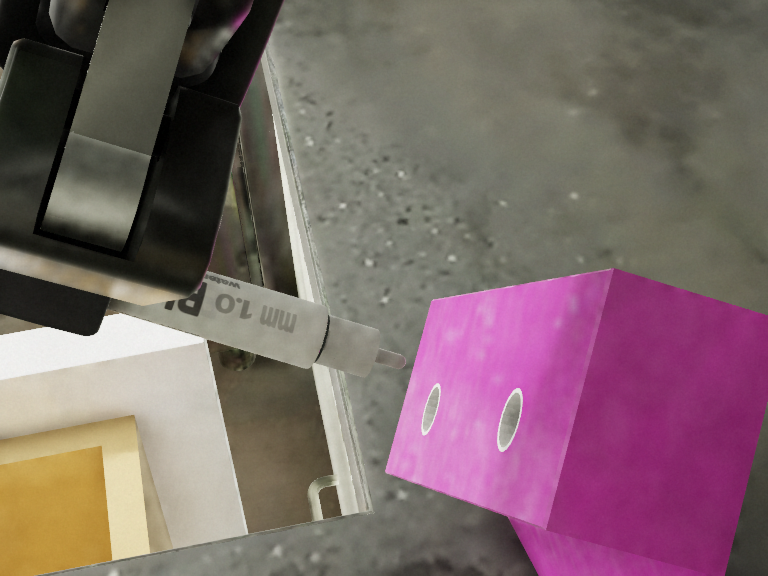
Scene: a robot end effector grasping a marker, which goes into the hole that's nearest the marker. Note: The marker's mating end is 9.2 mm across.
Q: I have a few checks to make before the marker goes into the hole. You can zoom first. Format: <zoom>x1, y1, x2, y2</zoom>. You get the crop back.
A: <zoom>180, 90, 620, 530</zoom>
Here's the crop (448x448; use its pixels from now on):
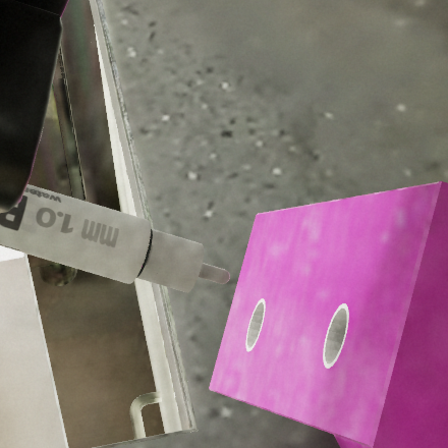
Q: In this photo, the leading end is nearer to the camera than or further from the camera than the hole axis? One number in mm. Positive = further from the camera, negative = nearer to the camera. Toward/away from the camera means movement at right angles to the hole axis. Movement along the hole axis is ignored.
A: -8.3
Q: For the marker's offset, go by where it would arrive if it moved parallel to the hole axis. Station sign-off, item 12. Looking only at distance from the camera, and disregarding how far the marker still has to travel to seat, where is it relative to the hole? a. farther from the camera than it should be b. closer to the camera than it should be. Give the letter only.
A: b
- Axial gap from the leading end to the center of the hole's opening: 24.8 mm
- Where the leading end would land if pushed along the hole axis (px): (354, 314)
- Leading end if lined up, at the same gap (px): (213, 301)
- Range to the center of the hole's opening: 29.2 cm
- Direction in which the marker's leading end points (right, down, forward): [0.92, 0.29, 0.26]
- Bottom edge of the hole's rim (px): (327, 364)
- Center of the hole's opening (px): (335, 335)
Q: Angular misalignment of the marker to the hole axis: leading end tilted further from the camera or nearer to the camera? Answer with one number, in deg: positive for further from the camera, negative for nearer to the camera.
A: 4
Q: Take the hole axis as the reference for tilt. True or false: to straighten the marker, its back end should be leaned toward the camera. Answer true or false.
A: false
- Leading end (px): (229, 278)
